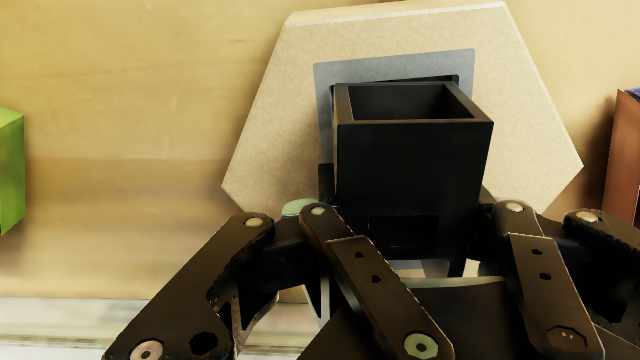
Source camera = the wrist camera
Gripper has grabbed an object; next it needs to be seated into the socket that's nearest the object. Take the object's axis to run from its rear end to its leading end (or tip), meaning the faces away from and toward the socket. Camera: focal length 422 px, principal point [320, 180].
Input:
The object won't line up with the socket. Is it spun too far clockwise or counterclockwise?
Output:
It's spun 5.3° too far clockwise.
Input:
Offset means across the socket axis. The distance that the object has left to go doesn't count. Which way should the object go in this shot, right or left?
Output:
It should go right.
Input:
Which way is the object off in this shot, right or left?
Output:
It's off to the left.
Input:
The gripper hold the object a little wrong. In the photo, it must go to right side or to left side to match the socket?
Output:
Right side
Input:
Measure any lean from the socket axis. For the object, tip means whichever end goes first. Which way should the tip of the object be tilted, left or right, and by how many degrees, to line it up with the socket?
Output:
Right, 4.1 degrees
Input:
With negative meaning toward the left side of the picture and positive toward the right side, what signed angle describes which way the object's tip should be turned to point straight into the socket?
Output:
+4.1°
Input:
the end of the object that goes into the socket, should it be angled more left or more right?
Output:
right
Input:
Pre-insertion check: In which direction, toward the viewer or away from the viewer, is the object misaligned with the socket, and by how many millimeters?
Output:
Toward the viewer, 2.5 mm
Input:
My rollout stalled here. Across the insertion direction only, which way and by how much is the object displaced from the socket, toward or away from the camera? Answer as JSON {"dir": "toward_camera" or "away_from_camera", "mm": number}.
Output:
{"dir": "toward_camera", "mm": 2.5}
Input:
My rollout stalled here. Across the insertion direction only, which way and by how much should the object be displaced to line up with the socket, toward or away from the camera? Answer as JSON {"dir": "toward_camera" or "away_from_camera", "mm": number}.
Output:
{"dir": "away_from_camera", "mm": 2.5}
